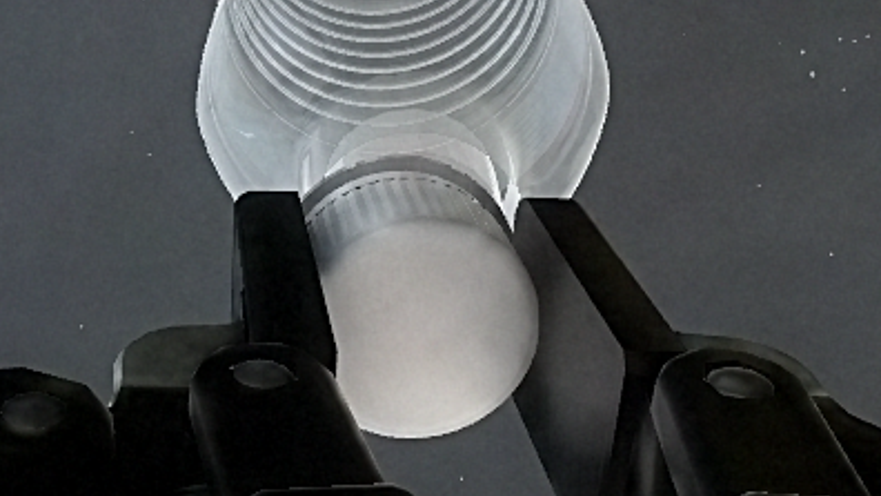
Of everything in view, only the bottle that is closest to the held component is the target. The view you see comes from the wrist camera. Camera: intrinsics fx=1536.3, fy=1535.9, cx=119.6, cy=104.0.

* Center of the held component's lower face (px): [392, 267]
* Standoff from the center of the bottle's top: 17.4 mm
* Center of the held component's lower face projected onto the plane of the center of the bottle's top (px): [386, 201]
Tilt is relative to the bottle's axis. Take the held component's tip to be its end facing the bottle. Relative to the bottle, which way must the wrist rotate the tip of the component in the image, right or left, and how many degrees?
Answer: Right, 7.5 degrees
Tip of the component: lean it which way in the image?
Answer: Right
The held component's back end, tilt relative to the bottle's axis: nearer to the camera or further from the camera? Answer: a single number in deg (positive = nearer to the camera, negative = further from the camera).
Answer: 2.5
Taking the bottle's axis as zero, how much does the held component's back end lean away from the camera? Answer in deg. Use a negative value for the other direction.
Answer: -2.5
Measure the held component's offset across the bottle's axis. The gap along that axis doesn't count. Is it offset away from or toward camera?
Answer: Toward
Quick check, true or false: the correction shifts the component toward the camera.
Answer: False
